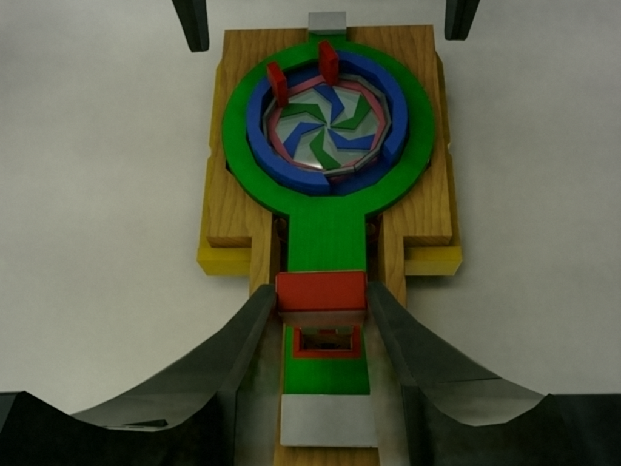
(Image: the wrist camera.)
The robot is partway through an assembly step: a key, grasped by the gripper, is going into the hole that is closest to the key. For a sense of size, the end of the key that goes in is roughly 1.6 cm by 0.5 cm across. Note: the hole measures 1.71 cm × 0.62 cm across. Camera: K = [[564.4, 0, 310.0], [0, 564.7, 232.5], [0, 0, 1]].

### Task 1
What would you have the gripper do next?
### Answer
Swing the key's top 4° up in the image, pivoting on its leading end. Shift the key 0.6 mm left and 2.4 mm down in the image. Then guide it straight in.
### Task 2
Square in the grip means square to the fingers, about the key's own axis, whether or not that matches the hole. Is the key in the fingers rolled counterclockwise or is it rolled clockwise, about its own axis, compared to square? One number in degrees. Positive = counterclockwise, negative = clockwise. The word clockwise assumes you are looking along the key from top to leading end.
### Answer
0
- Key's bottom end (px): [327, 328]
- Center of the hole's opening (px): [326, 340]
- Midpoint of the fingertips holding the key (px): [322, 277]
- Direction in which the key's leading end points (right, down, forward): [0.06, 0.33, 0.94]
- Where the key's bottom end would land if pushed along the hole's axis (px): [328, 333]
